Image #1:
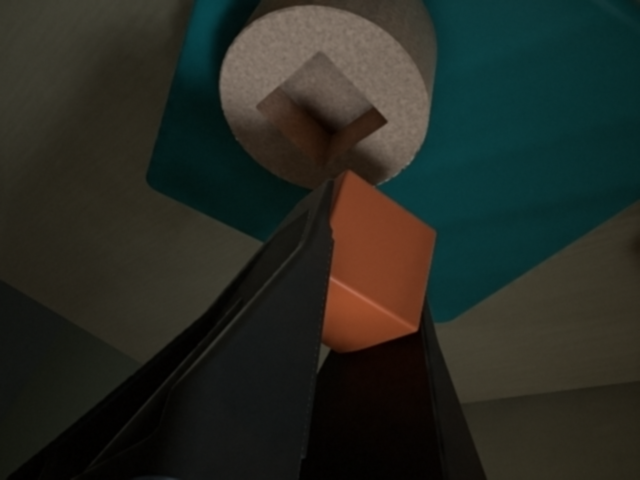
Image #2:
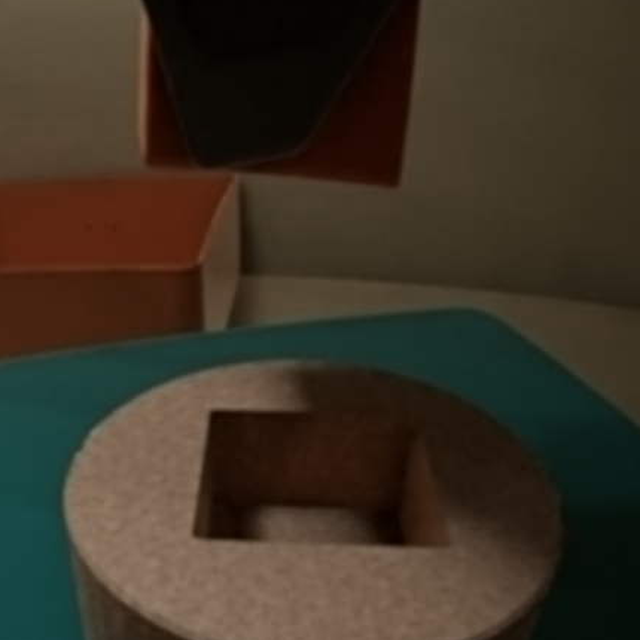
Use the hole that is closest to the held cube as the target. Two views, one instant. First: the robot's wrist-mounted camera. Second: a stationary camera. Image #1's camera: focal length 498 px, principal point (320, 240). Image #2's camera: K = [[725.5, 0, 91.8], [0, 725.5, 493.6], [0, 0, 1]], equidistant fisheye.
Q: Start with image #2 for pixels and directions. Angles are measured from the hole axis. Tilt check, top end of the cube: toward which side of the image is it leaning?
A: Right
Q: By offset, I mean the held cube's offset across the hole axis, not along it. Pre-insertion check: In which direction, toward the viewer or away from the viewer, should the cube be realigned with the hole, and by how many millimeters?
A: Toward the viewer, 18.0 mm
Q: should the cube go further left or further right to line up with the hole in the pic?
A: further right
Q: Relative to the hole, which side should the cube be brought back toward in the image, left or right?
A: Right
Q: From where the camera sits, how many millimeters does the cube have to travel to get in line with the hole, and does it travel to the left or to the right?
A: 8.8 mm, to the right
